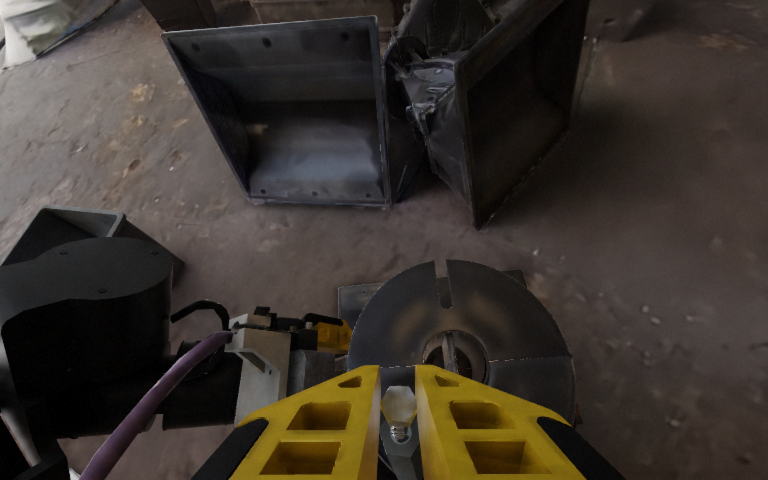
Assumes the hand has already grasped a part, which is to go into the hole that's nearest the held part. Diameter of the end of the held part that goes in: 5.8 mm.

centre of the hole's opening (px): (401, 432)
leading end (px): (399, 430)
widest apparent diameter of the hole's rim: 21 px
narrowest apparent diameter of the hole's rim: 18 px
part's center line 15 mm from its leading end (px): (399, 414)
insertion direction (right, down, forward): [0.14, 0.75, 0.65]
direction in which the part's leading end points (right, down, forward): [0.03, 0.74, 0.67]
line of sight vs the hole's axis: 18.2 degrees
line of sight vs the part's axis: 16.2 degrees
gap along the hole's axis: 8 mm
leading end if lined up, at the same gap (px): (398, 423)
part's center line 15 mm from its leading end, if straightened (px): (393, 412)
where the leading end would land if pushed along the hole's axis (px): (401, 438)

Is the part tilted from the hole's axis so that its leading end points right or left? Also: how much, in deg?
5.9 degrees left

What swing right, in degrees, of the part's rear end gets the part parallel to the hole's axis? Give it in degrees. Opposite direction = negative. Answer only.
-5.9

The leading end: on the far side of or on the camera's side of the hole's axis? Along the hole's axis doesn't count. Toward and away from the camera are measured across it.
camera's side

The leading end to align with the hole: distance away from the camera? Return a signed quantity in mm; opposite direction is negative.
2

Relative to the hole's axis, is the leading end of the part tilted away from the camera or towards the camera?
away
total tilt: 6.8 degrees
